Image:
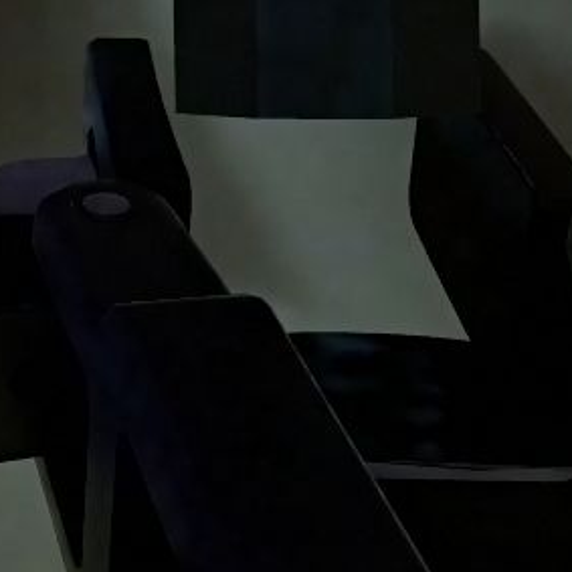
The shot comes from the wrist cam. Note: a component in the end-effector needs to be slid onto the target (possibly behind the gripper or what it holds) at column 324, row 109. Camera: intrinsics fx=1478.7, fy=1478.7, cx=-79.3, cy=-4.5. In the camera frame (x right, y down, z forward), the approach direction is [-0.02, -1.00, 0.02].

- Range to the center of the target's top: 13.6 cm
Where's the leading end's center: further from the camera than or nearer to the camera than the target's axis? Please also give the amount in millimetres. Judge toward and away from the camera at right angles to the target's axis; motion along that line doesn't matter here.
Unclear from this view: somewhere between 1.0 mm nearer and 13.0 mm further. I'd look again from closer, or from another side.
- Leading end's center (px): (349, 361)
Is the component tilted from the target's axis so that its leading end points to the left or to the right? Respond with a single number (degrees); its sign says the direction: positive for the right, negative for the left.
-1
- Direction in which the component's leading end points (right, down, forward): [0.06, -0.93, 0.36]
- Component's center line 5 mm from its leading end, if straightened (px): (351, 417)
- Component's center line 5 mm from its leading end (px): (352, 418)
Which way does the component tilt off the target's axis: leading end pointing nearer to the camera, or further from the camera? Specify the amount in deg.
Further, 21 degrees
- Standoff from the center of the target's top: 22.8 mm
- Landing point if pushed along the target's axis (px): (344, 107)
